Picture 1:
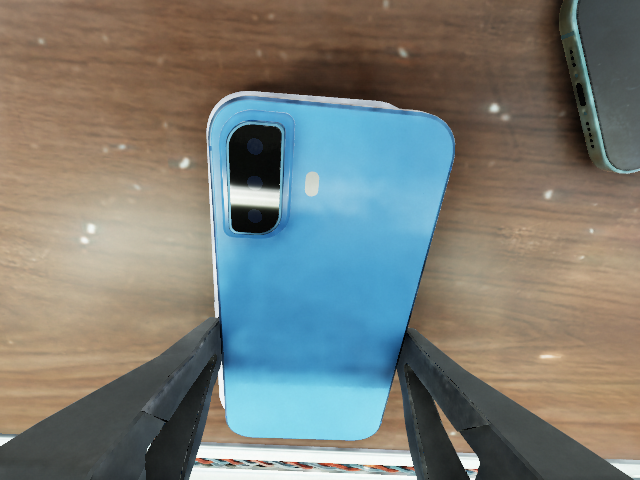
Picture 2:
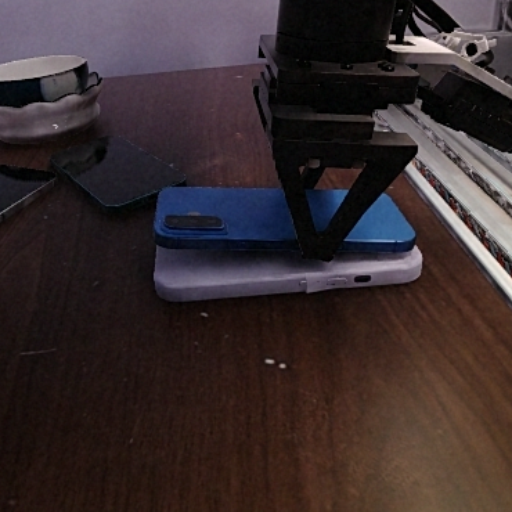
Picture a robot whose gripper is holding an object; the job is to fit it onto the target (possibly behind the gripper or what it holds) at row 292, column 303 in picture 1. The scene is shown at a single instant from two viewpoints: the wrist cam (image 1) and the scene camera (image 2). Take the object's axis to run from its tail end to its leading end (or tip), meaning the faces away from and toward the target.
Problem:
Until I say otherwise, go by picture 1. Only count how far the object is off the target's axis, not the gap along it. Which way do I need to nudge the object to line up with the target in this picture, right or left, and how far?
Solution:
Left, 5 mm
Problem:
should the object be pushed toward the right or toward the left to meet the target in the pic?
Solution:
toward the left
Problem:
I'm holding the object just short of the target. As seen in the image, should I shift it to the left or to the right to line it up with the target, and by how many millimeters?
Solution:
To the left, 5 mm
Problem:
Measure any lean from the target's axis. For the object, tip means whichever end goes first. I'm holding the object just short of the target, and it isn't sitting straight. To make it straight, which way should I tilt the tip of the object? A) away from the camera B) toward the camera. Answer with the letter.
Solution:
A
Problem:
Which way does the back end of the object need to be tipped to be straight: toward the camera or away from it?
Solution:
The back end needs to be tipped toward the camera.
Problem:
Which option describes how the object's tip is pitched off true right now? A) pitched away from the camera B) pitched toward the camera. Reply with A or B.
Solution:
B
